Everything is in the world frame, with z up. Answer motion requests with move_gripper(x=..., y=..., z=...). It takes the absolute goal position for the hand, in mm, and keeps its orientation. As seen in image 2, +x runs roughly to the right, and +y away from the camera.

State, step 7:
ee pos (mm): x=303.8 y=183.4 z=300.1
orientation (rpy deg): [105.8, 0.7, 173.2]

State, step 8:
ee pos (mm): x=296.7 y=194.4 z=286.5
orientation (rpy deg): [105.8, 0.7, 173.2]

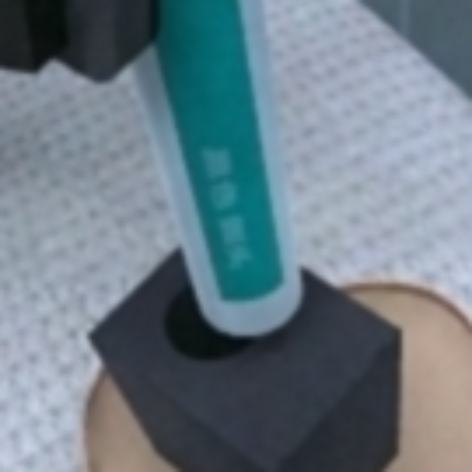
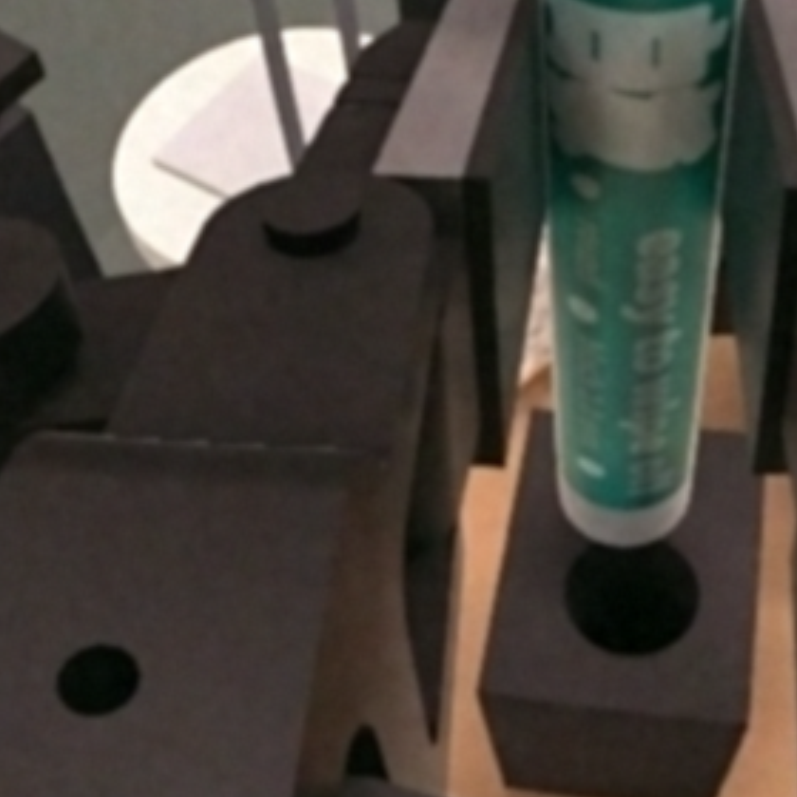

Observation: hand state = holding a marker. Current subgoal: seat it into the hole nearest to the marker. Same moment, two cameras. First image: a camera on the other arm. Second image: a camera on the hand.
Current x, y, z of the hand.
x=296.7 y=194.4 z=286.5

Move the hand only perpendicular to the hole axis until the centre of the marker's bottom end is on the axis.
move_gripper(x=297.0, y=185.0, z=286.5)
